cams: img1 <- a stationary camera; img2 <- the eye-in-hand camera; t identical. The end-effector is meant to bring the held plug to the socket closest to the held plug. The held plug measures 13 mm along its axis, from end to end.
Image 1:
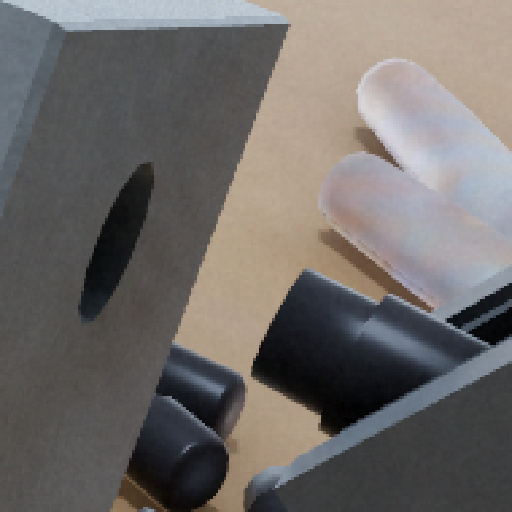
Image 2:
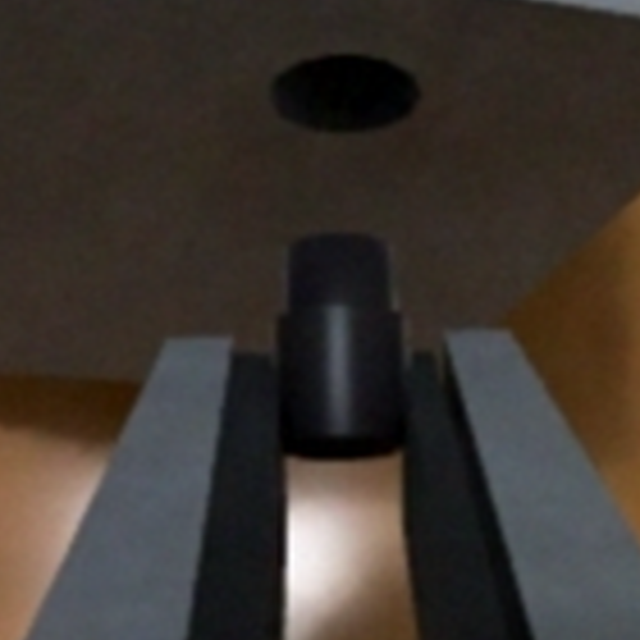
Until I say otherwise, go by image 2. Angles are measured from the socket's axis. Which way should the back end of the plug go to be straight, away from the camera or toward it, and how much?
Toward the camera, 6 degrees.
